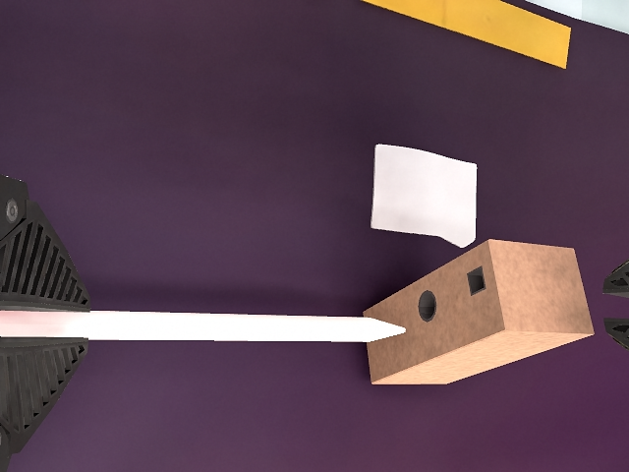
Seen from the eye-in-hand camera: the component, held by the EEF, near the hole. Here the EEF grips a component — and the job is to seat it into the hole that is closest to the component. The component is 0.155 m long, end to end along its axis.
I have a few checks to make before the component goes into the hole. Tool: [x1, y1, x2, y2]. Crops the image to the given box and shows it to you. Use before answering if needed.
[330, 260, 450, 380]
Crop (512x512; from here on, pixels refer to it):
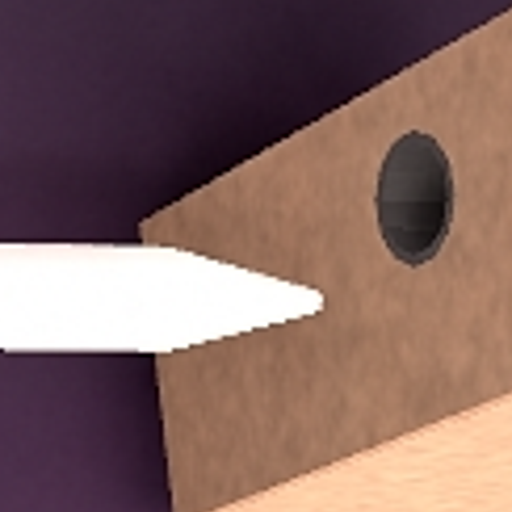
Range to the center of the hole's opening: 26.9 cm
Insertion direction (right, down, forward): [0.90, 0.09, 0.43]
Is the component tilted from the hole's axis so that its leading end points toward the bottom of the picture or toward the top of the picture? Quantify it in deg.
1.0° up
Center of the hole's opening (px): (414, 198)
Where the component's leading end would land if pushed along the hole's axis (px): (415, 304)
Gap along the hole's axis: 10 mm
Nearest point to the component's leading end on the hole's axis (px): (319, 193)
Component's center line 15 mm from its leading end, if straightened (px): (170, 295)
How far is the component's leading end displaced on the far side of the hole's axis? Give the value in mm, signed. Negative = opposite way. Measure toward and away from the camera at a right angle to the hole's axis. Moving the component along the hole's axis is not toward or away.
-1
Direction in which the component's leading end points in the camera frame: [0.90, 0.07, 0.42]
